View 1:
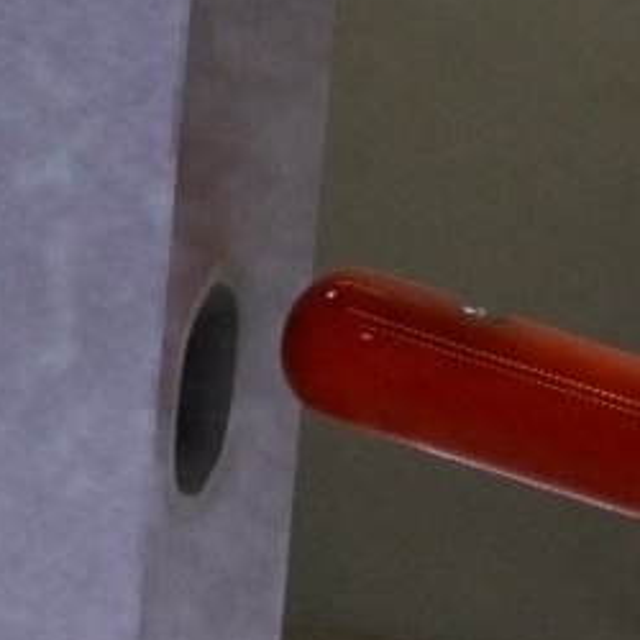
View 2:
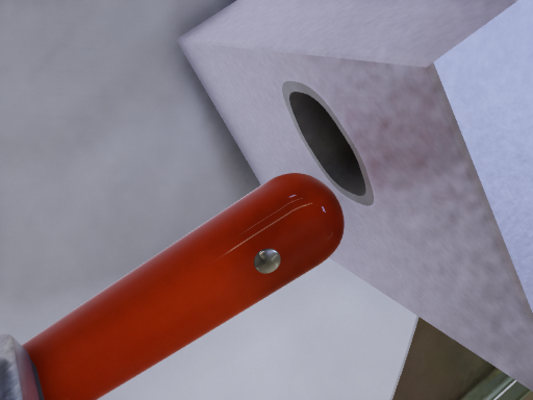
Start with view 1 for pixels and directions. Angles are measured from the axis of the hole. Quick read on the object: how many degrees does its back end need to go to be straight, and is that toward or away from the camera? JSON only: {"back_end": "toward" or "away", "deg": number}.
{"back_end": "toward", "deg": 4}
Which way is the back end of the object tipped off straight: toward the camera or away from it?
The back end is tipped away from the camera.
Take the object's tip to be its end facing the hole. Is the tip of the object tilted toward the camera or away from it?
toward
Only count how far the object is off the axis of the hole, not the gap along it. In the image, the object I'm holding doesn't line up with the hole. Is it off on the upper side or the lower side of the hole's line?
upper
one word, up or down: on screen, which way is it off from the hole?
up
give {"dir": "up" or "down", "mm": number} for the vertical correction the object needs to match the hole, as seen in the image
{"dir": "down", "mm": 7.1}
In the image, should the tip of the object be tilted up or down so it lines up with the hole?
down
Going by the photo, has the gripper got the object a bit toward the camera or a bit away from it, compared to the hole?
A bit away from the camera, 5.5 mm.
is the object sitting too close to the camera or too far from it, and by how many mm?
too far from the camera, 5.5 mm
